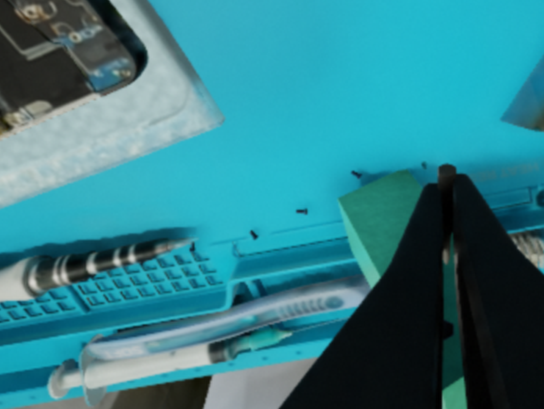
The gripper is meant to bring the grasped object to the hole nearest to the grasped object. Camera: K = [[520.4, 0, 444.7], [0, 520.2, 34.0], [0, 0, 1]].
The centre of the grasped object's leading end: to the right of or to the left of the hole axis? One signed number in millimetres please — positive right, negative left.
3.2

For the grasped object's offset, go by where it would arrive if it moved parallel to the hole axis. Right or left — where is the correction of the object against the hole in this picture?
Left

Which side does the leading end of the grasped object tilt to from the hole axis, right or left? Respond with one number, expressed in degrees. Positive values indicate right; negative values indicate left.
-6.9

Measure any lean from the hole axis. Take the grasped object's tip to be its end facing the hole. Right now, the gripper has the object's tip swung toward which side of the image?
Left

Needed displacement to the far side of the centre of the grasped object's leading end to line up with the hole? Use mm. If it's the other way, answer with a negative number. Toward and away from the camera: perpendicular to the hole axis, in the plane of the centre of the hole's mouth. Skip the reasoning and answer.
6.8

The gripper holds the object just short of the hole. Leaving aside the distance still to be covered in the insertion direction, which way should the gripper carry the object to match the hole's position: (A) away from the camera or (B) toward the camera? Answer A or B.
A

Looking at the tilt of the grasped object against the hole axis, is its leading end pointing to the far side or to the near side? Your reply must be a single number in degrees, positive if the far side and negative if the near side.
1.3
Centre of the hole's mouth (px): (444,329)
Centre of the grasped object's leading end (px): (446,262)
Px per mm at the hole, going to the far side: 3.5
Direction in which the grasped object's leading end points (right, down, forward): [-0.01, 0.89, 0.45]
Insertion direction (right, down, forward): [0.12, 0.89, 0.44]

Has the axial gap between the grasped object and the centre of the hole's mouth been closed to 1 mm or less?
No
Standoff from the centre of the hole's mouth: 32.9 mm
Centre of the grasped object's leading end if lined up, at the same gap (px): (428,242)
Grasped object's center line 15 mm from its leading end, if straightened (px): (438,214)
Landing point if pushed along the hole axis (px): (461,351)
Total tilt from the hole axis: 7.0 degrees
